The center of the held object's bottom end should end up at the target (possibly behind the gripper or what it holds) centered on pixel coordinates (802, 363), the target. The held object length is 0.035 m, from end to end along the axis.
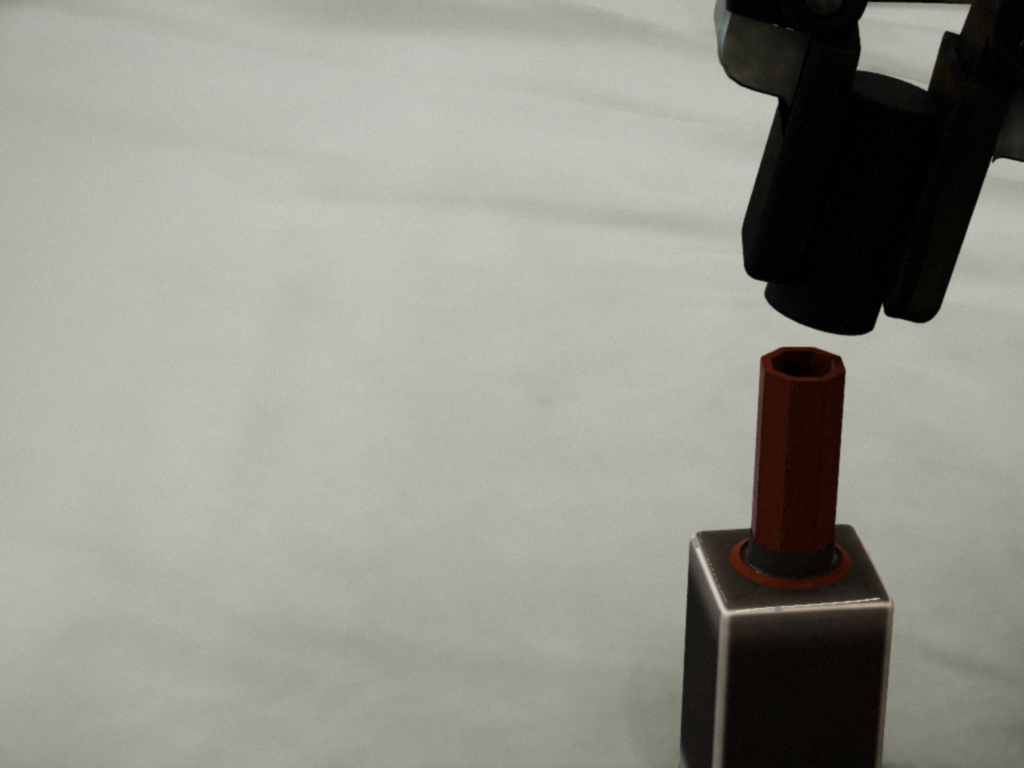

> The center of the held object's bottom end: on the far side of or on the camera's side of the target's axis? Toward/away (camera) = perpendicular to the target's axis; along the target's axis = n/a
Far side
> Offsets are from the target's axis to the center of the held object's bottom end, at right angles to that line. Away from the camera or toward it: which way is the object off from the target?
away
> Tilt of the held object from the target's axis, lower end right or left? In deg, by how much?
Left, 14°
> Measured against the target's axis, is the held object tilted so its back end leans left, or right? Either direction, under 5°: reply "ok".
Right
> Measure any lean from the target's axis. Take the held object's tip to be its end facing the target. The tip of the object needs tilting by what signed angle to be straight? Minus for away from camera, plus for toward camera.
-4°
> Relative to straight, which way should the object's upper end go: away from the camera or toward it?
Its upper end should go toward the camera.
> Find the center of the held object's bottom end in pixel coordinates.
(818, 311)
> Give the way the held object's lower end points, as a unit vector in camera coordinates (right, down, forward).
[-0.26, 0.89, 0.38]
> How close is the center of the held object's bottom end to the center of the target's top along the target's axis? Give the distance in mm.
6.6 mm
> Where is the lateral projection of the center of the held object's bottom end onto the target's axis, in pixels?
(805, 322)
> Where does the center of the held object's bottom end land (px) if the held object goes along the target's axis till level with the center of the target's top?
(816, 352)
